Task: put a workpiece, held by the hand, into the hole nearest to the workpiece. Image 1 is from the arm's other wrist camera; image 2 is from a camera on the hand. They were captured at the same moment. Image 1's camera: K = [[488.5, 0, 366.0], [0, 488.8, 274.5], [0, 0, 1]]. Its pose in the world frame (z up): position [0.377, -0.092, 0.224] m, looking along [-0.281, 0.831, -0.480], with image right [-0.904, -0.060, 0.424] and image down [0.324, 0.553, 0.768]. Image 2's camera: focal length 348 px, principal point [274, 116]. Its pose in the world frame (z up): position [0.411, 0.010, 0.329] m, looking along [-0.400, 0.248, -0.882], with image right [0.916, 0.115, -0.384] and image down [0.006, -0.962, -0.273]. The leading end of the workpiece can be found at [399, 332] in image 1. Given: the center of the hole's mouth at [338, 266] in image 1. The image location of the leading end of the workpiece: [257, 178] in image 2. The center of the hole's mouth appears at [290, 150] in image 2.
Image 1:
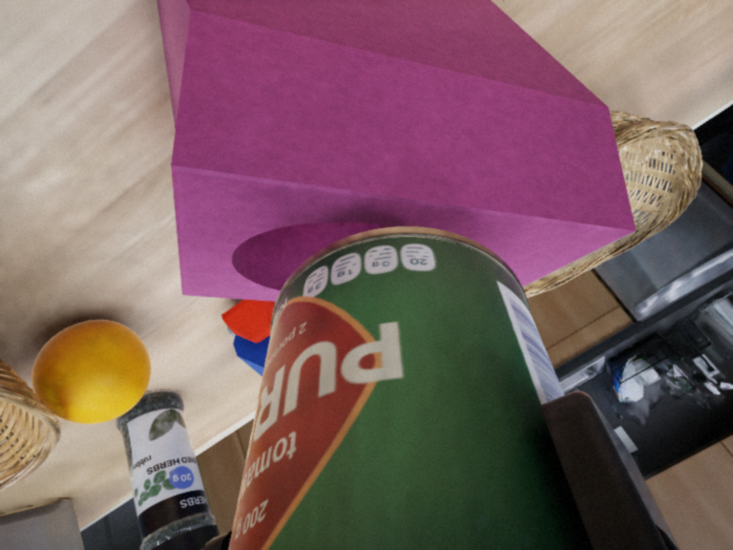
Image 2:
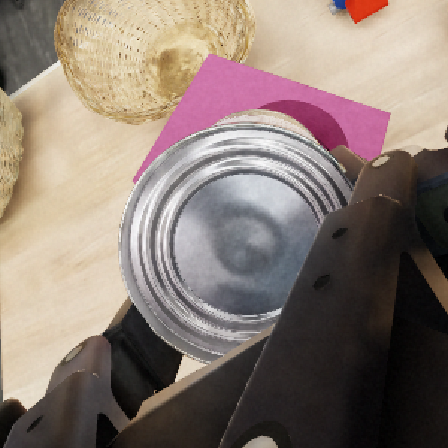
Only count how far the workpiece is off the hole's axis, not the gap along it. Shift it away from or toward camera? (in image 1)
Away
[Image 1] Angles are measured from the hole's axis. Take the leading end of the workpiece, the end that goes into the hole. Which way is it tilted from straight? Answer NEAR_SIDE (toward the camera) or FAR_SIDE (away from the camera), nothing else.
FAR_SIDE
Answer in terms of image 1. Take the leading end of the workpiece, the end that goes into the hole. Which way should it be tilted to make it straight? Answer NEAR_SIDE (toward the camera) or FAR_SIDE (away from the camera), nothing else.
NEAR_SIDE
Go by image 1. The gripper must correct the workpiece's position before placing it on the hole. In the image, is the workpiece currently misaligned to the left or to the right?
To the right
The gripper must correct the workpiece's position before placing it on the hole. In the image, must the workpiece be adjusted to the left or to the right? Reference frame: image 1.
To the left
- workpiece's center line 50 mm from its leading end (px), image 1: [417, 527]
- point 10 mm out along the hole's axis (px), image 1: [338, 295]
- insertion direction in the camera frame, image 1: [-0.02, -0.94, 0.33]
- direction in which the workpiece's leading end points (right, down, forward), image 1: [-0.02, -0.61, 0.79]
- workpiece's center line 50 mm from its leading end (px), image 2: [251, 215]
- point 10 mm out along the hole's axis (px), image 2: [292, 143]
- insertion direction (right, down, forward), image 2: [-0.03, 0.48, 0.88]
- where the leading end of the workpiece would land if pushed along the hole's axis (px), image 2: [258, 195]
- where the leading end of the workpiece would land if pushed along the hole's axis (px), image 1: [394, 231]
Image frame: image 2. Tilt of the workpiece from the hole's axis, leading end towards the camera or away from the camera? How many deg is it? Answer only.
away, 33°
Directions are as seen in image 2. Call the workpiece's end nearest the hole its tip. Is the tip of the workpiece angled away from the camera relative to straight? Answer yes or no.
yes
